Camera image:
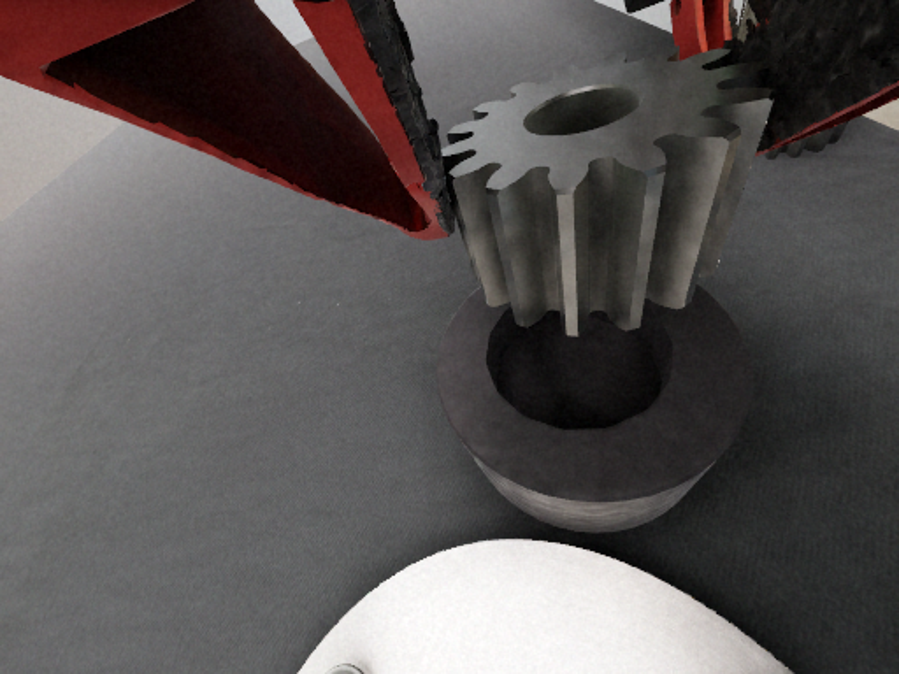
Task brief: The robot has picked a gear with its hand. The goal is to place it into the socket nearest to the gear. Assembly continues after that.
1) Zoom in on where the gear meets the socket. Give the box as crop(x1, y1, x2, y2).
crop(339, 60, 899, 620)
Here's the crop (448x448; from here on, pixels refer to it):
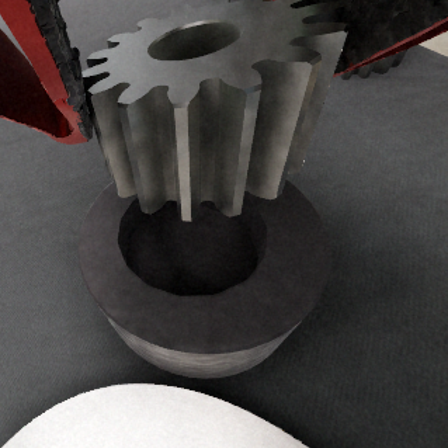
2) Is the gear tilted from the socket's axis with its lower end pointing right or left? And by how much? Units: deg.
Right, 1°
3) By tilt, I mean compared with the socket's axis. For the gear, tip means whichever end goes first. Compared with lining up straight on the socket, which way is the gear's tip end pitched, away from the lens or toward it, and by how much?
Toward the lens, 3°
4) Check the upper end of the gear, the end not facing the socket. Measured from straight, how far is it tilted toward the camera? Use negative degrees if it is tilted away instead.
-3°
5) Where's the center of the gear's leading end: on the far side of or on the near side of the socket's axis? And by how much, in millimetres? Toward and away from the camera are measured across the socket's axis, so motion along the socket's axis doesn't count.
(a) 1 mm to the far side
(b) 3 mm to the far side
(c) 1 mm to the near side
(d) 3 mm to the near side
b
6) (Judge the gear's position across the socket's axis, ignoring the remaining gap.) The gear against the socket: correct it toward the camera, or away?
toward the camera
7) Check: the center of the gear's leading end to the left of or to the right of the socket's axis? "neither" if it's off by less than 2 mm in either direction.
Right
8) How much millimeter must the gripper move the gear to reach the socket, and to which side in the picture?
2 mm to the left
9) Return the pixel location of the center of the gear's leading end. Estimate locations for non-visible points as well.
[194, 154]
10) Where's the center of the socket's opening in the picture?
[186, 229]
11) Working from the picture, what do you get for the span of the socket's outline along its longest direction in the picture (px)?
150 px
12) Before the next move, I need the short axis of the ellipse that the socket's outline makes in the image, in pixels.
117 px
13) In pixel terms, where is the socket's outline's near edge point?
[186, 296]
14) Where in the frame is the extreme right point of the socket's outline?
[267, 229]
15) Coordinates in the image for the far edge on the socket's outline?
[186, 178]
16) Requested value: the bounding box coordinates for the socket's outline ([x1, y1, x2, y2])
[118, 179, 267, 295]
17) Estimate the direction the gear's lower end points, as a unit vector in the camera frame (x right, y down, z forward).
[0.29, 0.63, 0.72]
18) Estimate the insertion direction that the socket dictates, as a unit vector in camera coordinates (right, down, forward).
[0.28, 0.58, 0.76]
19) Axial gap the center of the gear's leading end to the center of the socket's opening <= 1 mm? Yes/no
No
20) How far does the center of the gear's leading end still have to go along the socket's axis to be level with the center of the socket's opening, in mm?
27 mm
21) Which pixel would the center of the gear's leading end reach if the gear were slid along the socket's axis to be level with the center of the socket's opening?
[194, 220]
